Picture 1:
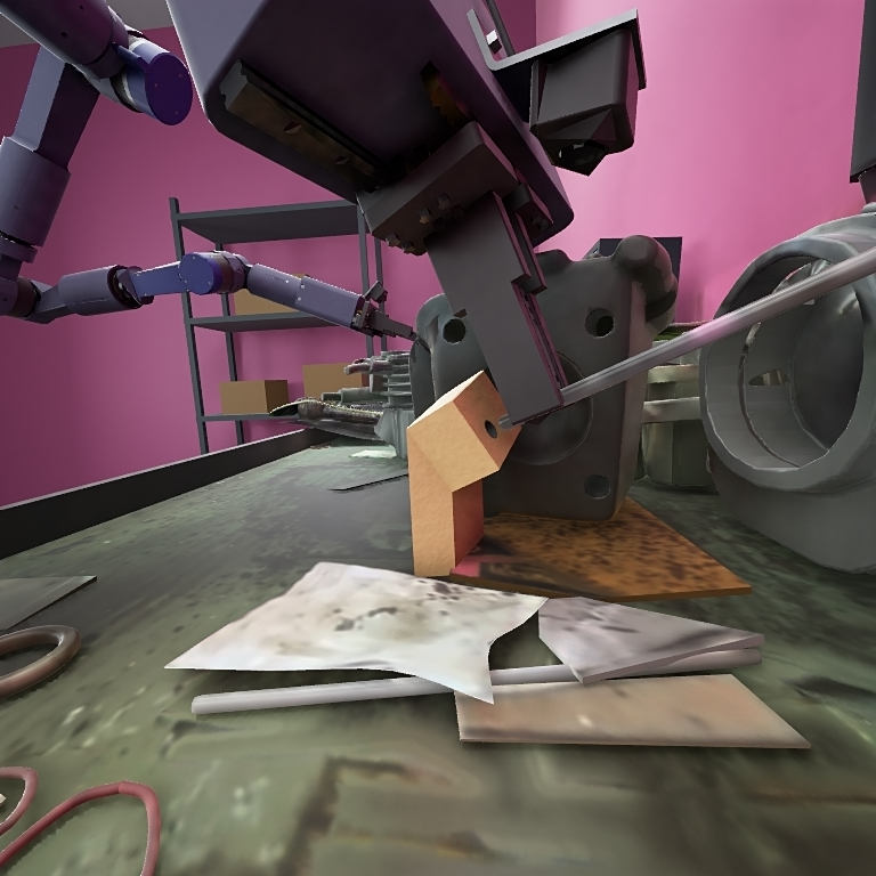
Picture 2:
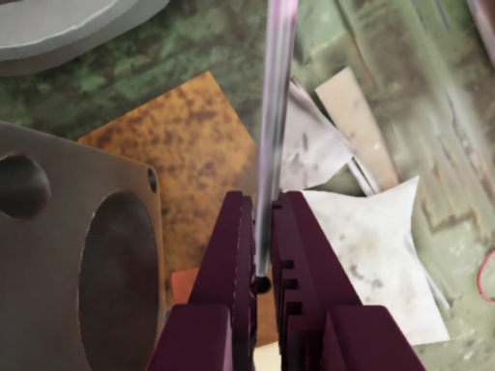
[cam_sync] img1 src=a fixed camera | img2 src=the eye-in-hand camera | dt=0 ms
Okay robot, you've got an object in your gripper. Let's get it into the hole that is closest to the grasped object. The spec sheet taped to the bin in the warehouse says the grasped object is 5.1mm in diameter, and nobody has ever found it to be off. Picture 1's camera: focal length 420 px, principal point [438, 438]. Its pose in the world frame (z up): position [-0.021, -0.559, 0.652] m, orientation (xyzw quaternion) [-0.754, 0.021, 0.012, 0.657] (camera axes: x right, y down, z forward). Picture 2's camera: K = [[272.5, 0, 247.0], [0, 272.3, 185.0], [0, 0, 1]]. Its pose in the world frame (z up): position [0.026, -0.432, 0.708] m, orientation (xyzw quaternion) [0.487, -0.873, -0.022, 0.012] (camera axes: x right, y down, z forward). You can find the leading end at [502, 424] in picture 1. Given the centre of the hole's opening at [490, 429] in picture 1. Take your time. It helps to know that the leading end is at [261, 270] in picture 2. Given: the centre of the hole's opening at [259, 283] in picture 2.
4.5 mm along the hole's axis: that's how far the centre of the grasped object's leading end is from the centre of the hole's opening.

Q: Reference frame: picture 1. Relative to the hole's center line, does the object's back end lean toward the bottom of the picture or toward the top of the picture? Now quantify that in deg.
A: 4° down
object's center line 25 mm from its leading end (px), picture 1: [572, 393]
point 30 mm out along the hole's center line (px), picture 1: [571, 385]
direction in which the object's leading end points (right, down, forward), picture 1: [-0.75, 0.35, 0.56]
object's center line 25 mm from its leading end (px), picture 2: [268, 185]
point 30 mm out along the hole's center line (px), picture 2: [266, 189]
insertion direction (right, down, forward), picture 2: [-0.03, 0.87, 0.50]
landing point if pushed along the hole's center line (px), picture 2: [260, 282]
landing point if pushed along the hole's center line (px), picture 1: [491, 430]
